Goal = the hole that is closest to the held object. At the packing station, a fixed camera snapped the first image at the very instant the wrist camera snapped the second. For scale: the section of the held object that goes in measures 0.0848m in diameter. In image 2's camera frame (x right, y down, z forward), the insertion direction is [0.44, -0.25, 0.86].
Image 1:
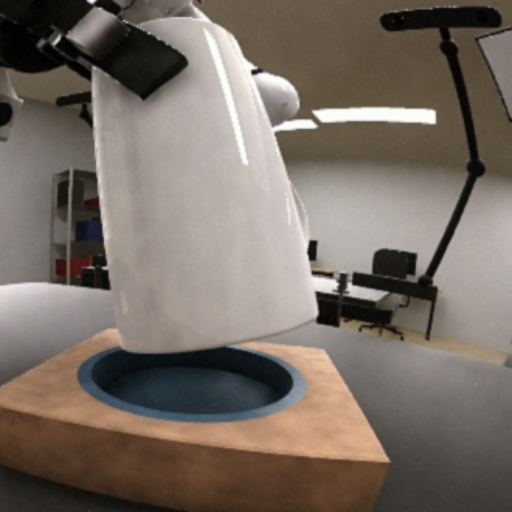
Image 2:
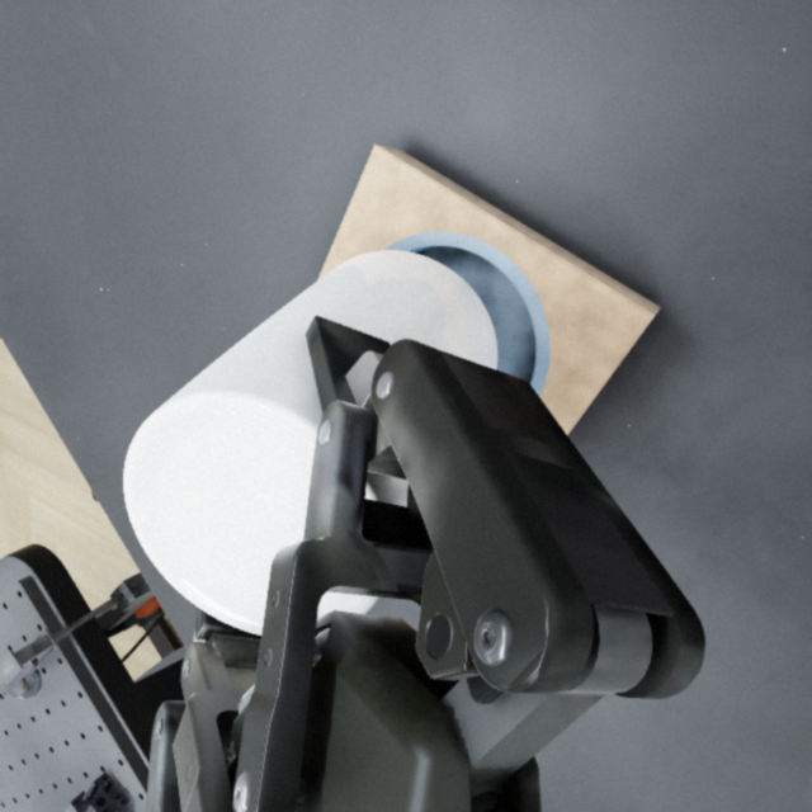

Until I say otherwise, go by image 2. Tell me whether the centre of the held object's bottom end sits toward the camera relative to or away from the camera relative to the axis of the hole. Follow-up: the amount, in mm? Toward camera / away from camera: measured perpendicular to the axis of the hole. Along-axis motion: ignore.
Away, 9.8 mm
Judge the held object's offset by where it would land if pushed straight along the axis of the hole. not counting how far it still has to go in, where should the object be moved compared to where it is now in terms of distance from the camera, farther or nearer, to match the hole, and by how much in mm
nearer, 9.8 mm
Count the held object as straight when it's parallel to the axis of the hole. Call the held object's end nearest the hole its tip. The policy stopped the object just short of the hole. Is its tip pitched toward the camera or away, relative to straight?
Its tip is pitched away from the camera.
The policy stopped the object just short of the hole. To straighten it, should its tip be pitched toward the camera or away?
Its tip should be pitched toward the camera.
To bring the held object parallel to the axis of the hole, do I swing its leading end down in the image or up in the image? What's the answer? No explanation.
Down
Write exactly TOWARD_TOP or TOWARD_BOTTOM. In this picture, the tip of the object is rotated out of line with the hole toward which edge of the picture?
TOWARD_TOP
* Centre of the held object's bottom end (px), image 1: (219, 327)
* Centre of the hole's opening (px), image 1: (192, 368)
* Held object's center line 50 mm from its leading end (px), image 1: (198, 212)
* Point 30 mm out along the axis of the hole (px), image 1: (196, 299)
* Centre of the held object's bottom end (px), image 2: (396, 352)
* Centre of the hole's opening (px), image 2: (438, 348)
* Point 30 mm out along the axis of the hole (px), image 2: (407, 360)
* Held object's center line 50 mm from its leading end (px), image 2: (357, 399)
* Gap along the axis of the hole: 18.1 mm
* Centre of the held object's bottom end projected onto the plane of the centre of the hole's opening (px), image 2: (415, 345)
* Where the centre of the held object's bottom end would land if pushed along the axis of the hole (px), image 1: (216, 367)
